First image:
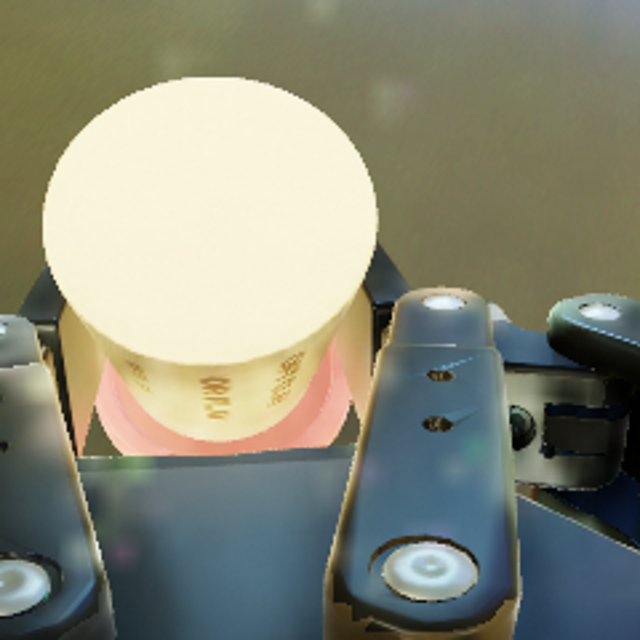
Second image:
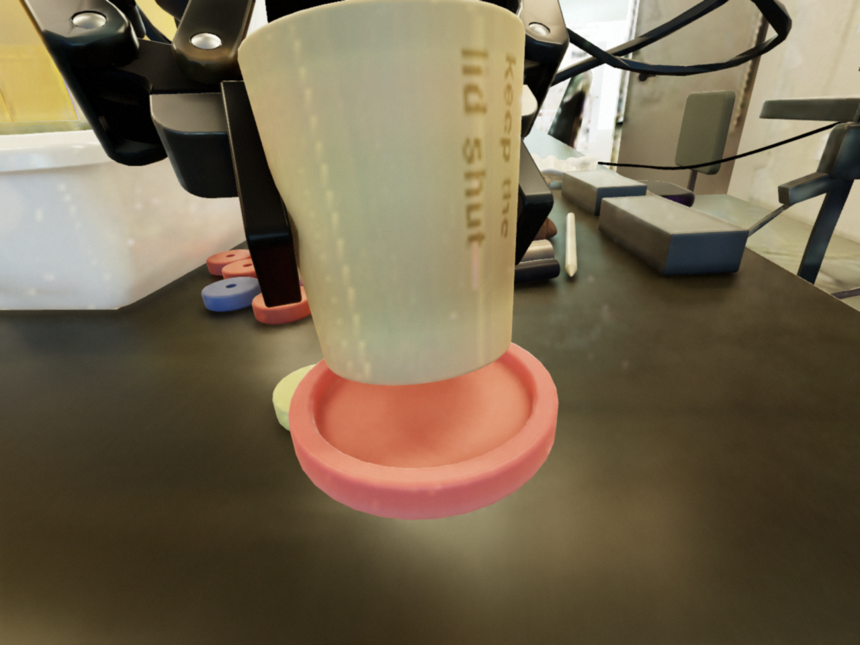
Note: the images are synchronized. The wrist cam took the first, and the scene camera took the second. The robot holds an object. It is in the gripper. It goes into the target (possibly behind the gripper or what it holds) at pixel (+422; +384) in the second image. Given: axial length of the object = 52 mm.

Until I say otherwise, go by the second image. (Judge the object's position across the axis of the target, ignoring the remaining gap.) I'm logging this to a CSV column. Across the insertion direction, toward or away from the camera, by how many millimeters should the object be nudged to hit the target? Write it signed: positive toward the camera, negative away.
3

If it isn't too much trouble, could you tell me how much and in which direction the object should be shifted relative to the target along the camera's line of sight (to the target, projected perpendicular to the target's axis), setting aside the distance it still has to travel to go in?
3 mm toward the camera

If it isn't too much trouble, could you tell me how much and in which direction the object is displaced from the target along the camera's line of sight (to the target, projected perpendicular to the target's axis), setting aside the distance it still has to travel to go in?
3 mm away from the camera

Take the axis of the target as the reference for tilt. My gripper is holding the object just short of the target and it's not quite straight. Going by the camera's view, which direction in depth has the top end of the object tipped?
Away from the camera

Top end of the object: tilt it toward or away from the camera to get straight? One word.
toward

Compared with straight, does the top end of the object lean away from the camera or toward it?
away

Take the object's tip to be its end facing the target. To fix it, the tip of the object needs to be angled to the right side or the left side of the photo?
It needs to be angled to the left side.
